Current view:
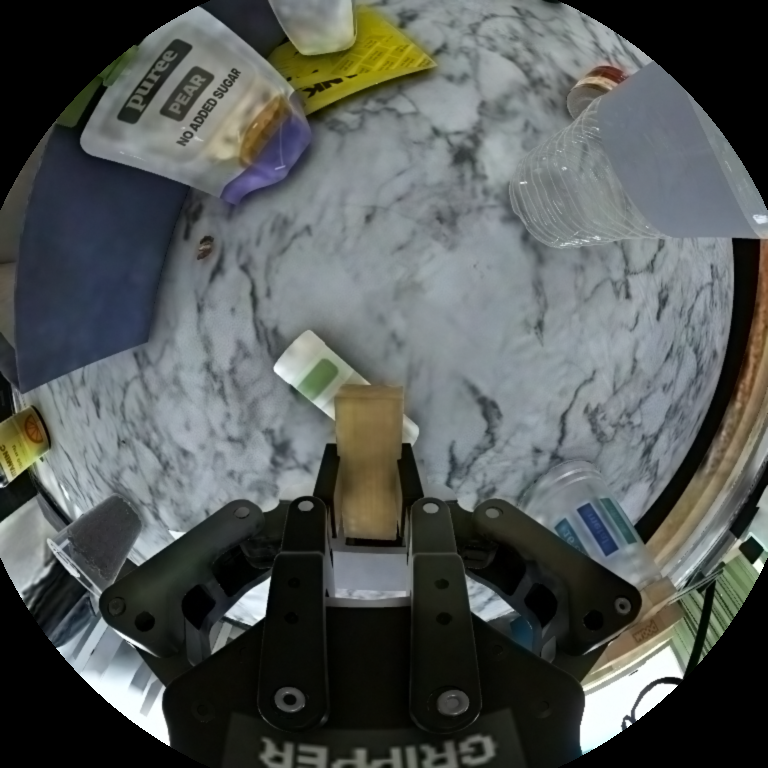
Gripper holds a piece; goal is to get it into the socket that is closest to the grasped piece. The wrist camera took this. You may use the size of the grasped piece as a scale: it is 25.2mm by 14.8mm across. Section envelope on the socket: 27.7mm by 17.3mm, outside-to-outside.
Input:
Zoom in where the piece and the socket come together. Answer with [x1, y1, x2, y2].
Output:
[260, 370, 500, 610]
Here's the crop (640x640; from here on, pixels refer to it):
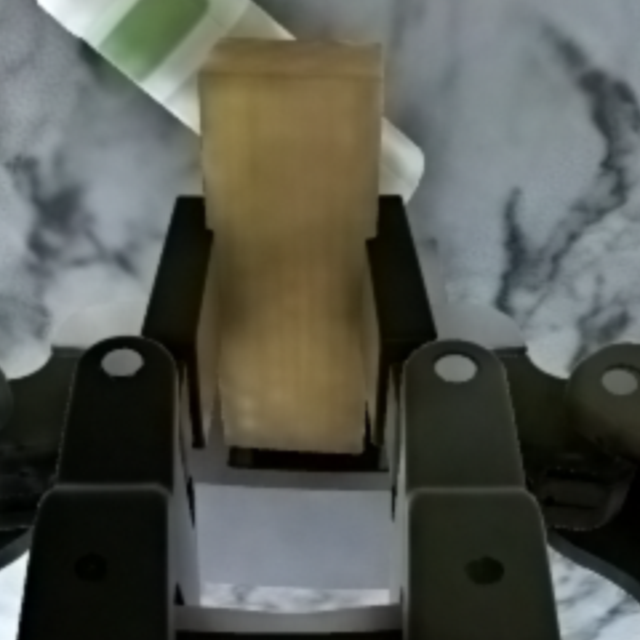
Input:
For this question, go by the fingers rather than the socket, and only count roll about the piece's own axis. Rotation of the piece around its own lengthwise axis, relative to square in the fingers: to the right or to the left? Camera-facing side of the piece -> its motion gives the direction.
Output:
Left
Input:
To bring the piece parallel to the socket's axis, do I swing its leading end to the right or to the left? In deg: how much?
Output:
Right, 1°
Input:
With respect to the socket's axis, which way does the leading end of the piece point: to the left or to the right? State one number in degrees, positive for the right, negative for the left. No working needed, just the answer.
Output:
-1
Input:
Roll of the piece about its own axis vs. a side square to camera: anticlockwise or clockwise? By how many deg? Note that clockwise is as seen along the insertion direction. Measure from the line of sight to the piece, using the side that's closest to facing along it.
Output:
Clockwise, 5°
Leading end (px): (296, 423)
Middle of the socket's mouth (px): (313, 434)
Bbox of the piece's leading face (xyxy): [224, 392, 364, 455]
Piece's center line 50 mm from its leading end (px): (294, 203)
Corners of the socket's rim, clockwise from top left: (245, 400), (384, 403), (386, 468), (235, 464)
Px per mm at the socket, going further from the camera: 3.8
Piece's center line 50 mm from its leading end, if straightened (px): (291, 204)
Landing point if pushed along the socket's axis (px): (297, 433)
